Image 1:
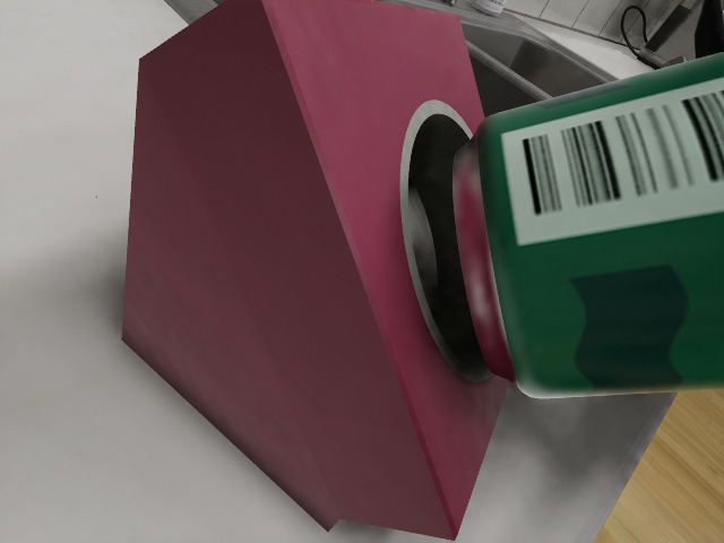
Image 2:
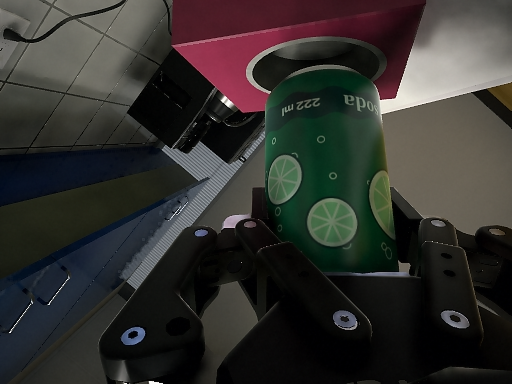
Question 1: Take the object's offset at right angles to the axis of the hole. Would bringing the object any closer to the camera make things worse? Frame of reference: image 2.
No
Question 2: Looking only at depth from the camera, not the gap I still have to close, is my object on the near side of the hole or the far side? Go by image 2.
It's on the far side.
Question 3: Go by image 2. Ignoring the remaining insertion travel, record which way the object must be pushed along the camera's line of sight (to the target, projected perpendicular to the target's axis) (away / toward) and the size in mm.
Toward, 12.6 mm
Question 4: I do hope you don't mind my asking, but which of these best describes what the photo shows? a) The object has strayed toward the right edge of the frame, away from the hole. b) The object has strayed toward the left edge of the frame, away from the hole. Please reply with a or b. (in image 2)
a
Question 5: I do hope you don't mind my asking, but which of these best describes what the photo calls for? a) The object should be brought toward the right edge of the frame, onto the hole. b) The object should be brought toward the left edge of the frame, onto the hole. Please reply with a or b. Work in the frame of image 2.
b
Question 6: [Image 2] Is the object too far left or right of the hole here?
right
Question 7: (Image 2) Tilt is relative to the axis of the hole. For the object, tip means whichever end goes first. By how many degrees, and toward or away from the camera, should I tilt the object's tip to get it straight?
12 degrees, toward the camera.
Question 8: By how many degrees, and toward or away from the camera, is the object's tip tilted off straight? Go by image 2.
12 degrees, away from the camera.
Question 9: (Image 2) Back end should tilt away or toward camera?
away
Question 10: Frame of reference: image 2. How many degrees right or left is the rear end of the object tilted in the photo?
2° right.
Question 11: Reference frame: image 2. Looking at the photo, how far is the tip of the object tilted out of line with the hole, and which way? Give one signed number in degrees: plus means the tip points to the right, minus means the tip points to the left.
-2°
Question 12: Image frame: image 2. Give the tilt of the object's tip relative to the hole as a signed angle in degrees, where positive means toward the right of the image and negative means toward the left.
-2°
